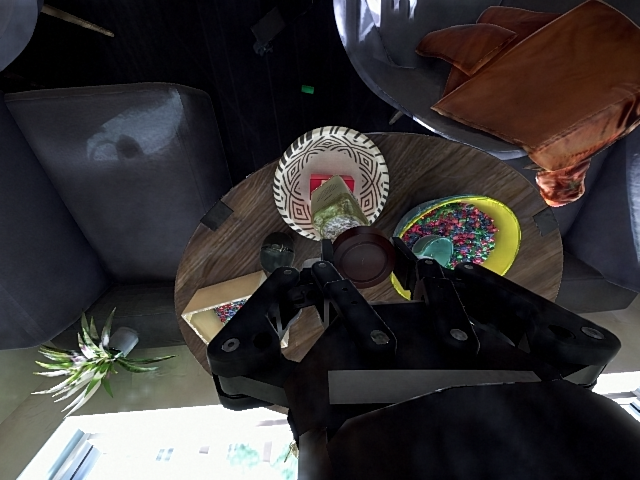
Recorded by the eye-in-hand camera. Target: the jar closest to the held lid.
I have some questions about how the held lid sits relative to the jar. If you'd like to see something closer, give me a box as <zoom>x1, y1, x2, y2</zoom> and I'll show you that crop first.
<zoom>310, 190, 440, 320</zoom>
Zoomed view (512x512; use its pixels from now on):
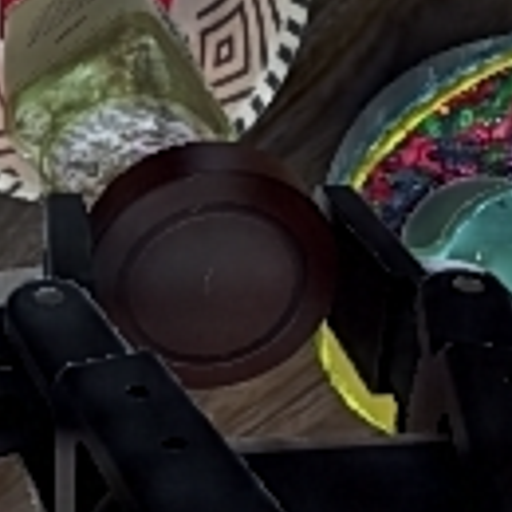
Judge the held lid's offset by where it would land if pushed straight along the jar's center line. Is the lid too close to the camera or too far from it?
Too far
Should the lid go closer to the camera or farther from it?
Closer
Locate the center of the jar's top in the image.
(132, 180)
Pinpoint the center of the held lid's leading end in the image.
(198, 251)
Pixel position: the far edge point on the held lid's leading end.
(225, 344)
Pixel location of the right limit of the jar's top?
(222, 153)
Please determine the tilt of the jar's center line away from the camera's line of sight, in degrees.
28
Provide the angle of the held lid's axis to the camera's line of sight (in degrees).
34
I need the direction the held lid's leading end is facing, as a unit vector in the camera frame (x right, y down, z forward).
[-0.03, -0.47, 0.88]
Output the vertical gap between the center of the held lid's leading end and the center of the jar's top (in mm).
26.7
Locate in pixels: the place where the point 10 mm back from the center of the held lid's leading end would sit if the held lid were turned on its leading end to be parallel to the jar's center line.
(209, 281)
